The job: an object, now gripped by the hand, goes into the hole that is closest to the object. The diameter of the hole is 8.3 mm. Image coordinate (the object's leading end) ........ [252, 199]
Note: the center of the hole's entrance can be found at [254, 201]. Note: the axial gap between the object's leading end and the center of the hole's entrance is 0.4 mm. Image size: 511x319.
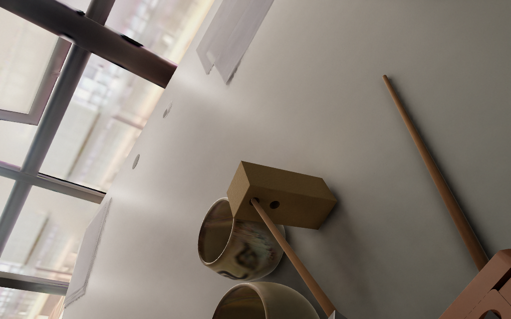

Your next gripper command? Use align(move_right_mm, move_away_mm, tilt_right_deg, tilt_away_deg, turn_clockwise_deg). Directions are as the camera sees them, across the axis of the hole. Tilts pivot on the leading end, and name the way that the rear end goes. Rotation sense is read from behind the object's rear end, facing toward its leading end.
align(0.8, 3.2, -10, 4, 0)
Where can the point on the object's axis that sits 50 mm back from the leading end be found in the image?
[282, 242]
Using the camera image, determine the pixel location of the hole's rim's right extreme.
[259, 199]
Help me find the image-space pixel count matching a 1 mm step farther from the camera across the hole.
1.0
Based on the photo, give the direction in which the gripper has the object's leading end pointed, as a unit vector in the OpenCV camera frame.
[-0.39, -0.44, 0.81]
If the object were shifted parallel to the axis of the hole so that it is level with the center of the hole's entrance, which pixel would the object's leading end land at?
[252, 199]
